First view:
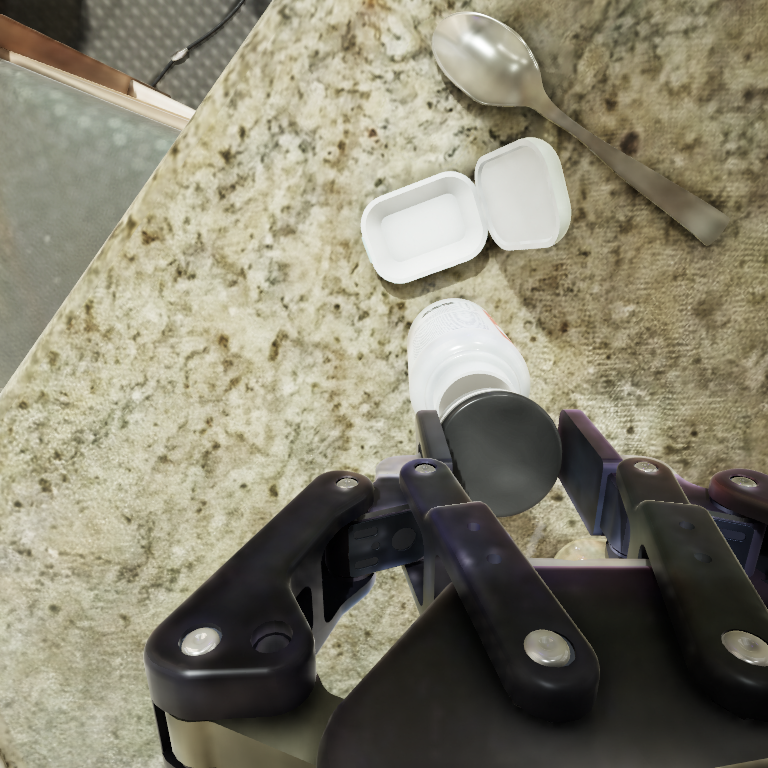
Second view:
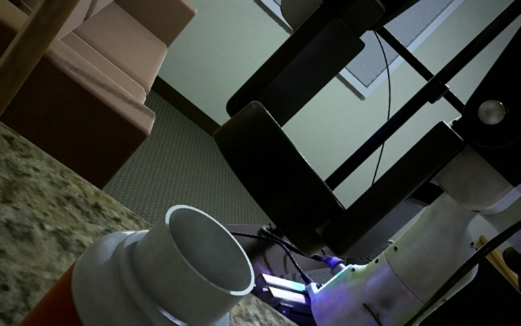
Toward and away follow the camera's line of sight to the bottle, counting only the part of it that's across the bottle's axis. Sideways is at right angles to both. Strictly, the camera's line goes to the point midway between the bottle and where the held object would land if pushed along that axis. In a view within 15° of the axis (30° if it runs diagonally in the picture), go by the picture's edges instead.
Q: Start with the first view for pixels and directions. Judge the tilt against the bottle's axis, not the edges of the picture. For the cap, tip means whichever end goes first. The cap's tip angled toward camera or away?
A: away
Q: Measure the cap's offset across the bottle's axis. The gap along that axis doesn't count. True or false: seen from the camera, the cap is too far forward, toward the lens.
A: False
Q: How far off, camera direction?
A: 4 mm too far from the camera.
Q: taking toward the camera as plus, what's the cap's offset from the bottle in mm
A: -4 mm
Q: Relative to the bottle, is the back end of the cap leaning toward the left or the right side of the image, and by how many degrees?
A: Toward the right side, 6 degrees
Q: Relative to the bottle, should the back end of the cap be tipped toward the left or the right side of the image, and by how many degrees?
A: Toward the left side, 6 degrees
